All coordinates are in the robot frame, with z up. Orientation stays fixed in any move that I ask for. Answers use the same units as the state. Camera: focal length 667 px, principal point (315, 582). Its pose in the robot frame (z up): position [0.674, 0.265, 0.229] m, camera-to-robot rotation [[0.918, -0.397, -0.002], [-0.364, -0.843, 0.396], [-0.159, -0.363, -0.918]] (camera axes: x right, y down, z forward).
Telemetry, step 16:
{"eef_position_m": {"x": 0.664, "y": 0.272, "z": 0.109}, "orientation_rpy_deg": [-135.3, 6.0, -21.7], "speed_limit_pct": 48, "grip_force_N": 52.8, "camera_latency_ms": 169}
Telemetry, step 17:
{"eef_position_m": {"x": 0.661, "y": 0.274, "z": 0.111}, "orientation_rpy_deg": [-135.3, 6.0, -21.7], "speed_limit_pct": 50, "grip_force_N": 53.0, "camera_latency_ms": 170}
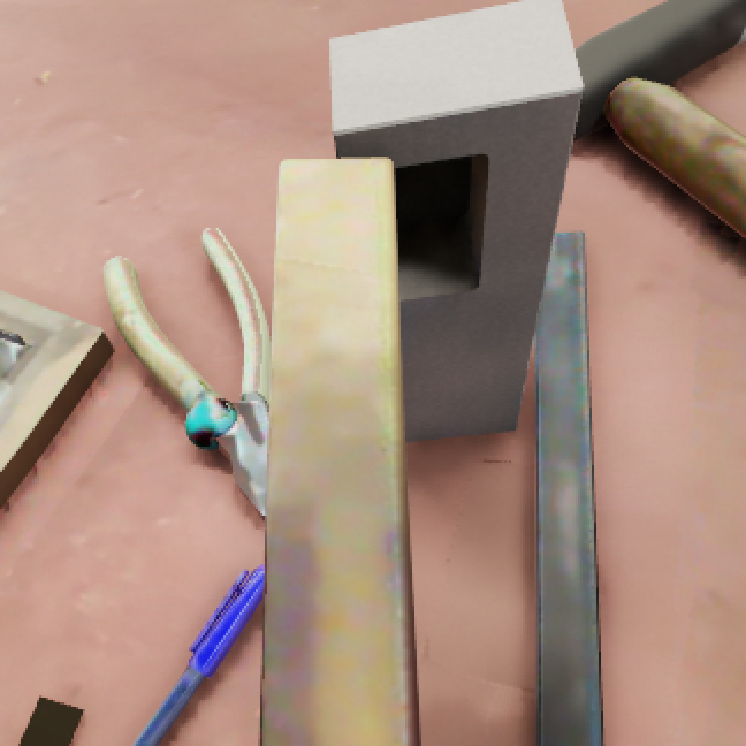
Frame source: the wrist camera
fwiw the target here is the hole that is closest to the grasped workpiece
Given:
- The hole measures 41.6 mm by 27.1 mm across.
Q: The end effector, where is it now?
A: {"x": 0.661, "y": 0.274, "z": 0.111}
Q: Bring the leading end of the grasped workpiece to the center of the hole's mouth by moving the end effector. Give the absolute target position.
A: {"x": 0.687, "y": 0.275, "z": 0.097}
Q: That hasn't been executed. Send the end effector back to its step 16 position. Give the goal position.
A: {"x": 0.664, "y": 0.272, "z": 0.109}
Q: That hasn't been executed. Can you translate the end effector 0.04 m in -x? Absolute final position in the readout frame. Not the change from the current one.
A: {"x": 0.621, "y": 0.274, "z": 0.111}
